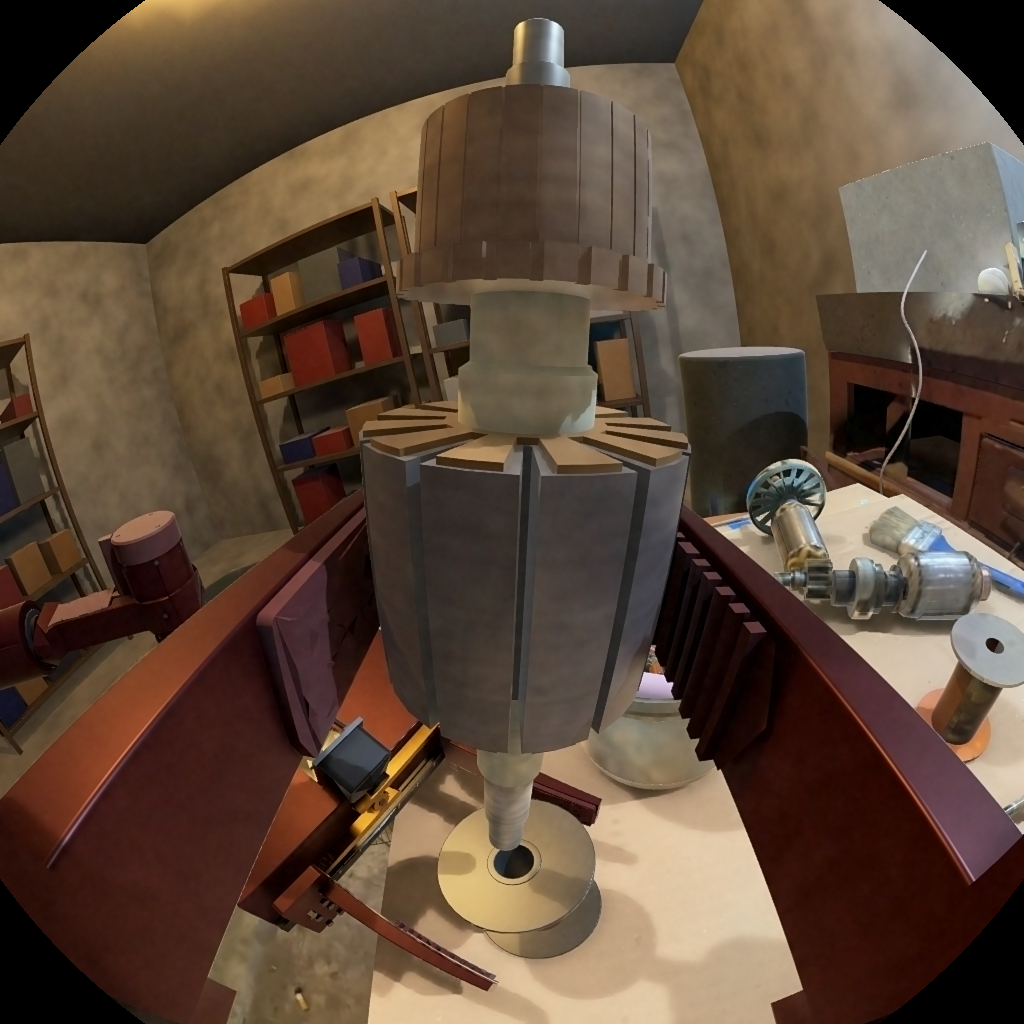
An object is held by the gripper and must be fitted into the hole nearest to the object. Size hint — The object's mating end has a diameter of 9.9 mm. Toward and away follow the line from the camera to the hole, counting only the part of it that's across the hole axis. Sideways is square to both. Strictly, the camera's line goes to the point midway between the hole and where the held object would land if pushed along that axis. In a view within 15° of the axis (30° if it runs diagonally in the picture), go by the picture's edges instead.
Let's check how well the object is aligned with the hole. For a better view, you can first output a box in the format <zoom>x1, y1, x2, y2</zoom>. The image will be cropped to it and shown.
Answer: <zoom>460, 780, 570, 890</zoom>
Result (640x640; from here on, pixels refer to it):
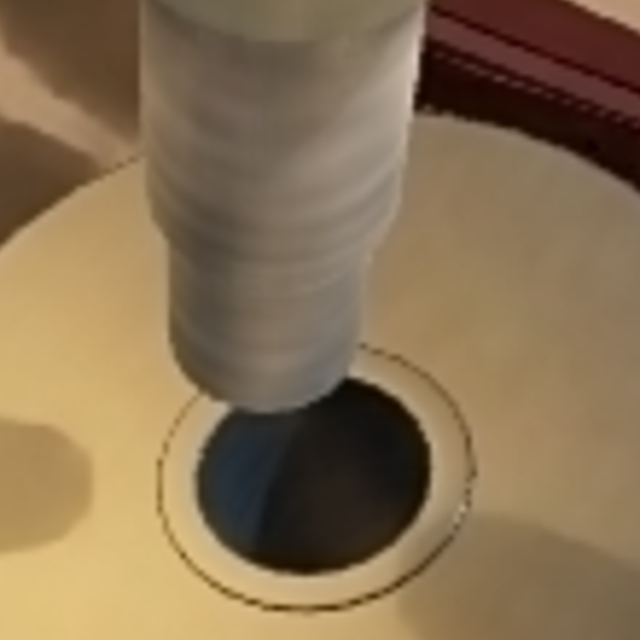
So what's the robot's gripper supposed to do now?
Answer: Tilt the object's top 11.5 degrees left and 5.7 degrees to the far side, pivoting on its lower end. Then slide it straight in.
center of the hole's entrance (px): (313, 473)
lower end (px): (263, 338)
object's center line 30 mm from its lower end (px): (278, 72)
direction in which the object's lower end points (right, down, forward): [-0.03, 0.92, 0.38]
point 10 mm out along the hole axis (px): (279, 413)
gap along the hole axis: 21.9 mm
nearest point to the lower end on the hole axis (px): (235, 333)
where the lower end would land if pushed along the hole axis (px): (338, 477)
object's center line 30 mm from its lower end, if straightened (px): (127, 71)
